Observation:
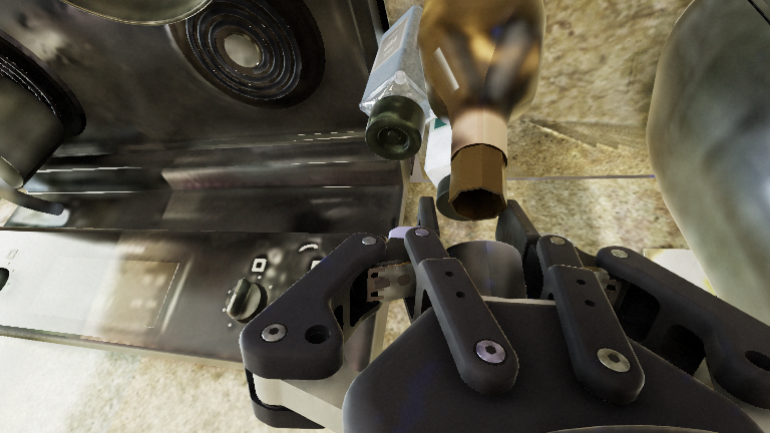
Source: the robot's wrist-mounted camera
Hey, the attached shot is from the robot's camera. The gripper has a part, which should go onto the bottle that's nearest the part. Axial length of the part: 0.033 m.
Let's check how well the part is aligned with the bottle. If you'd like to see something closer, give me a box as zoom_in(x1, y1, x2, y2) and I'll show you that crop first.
zoom_in(400, 140, 570, 310)
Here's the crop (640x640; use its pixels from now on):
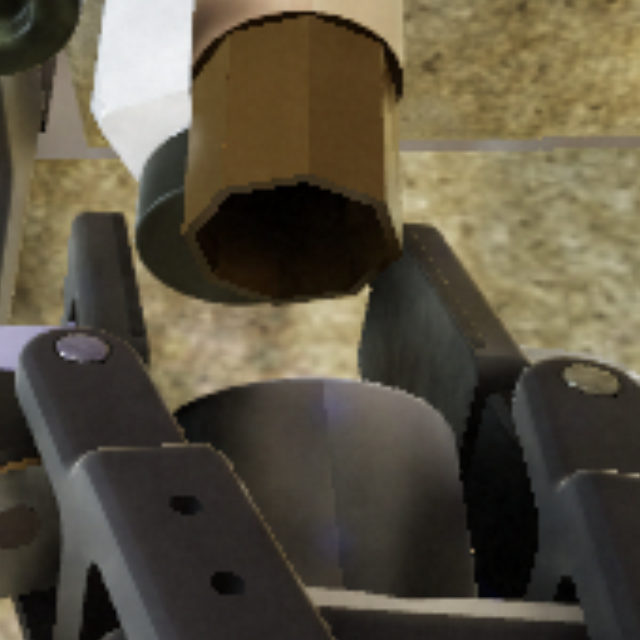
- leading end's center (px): (295, 439)
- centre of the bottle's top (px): (291, 244)
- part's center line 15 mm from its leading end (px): (306, 579)
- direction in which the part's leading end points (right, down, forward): [0.06, -0.85, 0.52]
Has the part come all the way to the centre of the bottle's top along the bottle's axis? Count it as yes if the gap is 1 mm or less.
no
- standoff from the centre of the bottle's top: 2.88 cm
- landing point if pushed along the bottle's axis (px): (298, 222)
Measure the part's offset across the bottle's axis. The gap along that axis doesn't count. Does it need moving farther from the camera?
Yes.
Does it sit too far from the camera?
No.
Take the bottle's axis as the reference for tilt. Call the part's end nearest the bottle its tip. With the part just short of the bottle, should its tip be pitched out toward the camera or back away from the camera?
Back away from the camera
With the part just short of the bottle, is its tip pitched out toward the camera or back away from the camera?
Out toward the camera
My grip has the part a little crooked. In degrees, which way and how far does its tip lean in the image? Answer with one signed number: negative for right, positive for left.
5°
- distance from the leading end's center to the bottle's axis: 0.42 cm
